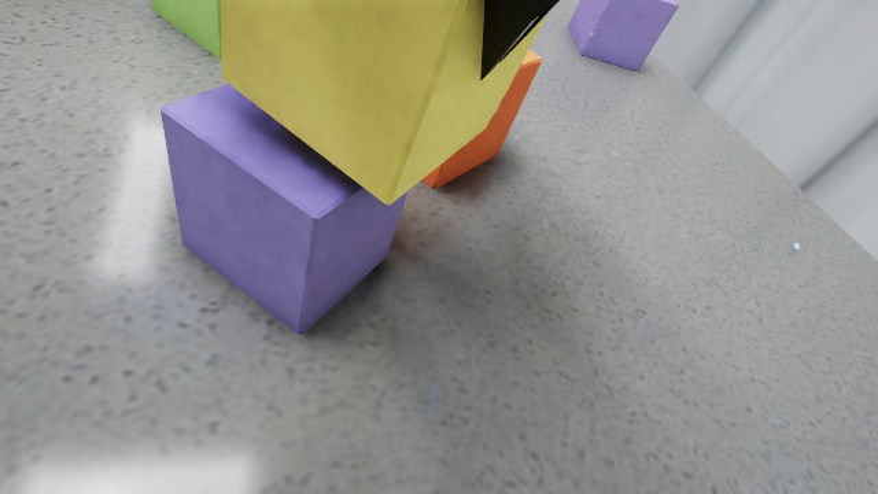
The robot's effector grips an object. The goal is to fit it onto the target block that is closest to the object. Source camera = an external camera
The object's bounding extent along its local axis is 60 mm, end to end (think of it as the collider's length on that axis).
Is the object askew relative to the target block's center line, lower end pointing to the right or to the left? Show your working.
Lower end at (368, 105)
20 mm back along its center line: (385, 42)
If it were straight, that would be at (381, 39)
The difference has a component of 3.6 px to the right
At about 3.94 px/mm, that's 3.6 / 3.94 = 0.9 mm
Its rear end leans asin(0.9 / 20) = 3° that way, so its lower end points to the left
So: Left
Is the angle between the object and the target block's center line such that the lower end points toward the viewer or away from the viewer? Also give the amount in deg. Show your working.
If it were straight, the object would be seen about 58° from end-on
It's seen about 55° from end-on
Its rear end leans 58 - 55 = 3° toward the viewer, so its lower end points away from the viewer
So: Away, 3°
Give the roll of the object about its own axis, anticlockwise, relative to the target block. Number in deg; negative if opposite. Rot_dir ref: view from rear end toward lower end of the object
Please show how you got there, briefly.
Across its lower end, its midline runs from (296, 52) to (445, 162)
Matched to the target block, that would run from (295, 52) to (445, 161)
So it's rolled about 1° clockwise
So: -1
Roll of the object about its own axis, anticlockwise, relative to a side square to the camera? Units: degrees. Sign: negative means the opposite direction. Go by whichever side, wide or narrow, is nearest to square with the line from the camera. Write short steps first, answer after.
Across its lower end, its midline runs from (296, 52) to (445, 162)
Square to the camera, that would run from (268, 73) to (459, 135)
So it's rolled about 30° clockwise
So: -30
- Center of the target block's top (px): (302, 125)
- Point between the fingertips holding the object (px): (400, 24)
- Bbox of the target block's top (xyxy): [156, 58, 425, 219]
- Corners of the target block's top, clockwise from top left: (156, 105), (292, 58), (425, 142), (317, 219)
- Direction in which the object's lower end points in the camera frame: [-0.33, 0.59, 0.74]
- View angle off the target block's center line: 55°
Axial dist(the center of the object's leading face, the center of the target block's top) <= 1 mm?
No
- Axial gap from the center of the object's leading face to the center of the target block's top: 8.8 mm
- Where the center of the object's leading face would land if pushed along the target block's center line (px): (363, 130)
